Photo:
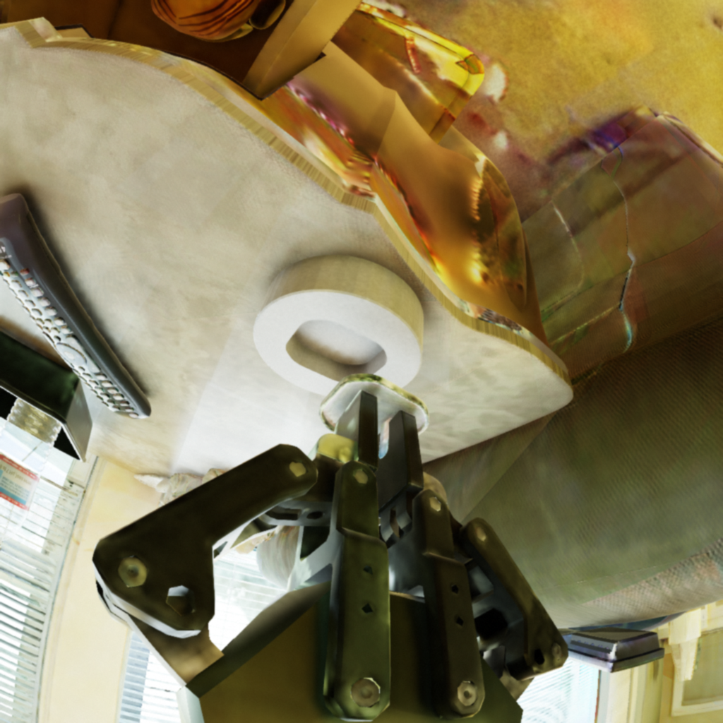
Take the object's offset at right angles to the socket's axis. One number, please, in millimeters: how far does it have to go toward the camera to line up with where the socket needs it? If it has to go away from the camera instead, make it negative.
-4 mm
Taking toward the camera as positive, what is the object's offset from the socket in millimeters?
4 mm
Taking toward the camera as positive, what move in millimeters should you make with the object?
-4 mm
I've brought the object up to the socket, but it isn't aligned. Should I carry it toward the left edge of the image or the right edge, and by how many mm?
The left edge, 20 mm
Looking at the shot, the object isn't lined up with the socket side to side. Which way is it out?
Right
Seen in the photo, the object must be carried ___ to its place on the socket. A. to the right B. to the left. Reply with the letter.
B
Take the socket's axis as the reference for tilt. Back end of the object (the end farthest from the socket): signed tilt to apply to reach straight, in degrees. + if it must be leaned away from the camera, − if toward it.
14°
